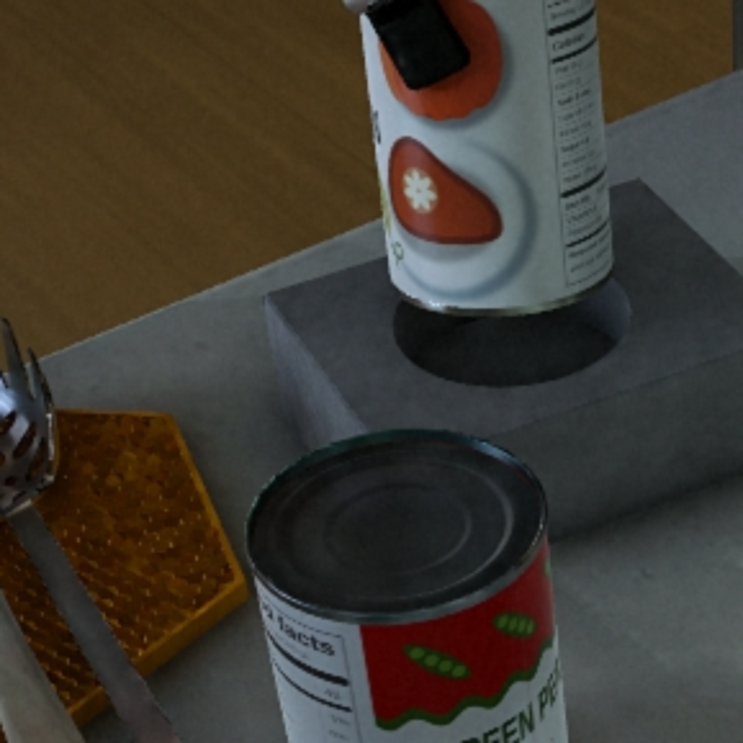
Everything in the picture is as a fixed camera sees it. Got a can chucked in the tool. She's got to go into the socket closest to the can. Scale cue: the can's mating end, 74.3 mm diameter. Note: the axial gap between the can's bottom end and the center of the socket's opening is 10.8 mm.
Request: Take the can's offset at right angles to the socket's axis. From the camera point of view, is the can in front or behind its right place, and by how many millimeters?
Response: Behind, 8.5 mm
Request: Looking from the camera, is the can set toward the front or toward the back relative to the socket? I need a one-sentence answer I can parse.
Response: It is set toward the back.
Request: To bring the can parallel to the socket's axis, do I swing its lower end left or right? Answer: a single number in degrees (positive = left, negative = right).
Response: -0.6
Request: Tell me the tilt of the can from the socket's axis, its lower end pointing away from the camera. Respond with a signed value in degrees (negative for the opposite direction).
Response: -10.6
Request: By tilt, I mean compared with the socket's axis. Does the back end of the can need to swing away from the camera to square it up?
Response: No
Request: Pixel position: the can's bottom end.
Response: x=502, y=275
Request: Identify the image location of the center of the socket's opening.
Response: x=511, y=316
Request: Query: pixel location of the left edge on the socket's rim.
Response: x=390, y=328
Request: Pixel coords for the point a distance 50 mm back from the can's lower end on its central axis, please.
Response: x=489, y=130
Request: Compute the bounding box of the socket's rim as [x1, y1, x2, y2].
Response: [393, 251, 630, 387]
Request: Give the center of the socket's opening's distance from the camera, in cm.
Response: 77.6 cm
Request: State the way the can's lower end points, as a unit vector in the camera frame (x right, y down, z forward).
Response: [0.05, 0.89, 0.45]
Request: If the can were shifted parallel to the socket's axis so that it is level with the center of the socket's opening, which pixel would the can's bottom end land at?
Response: x=505, y=302
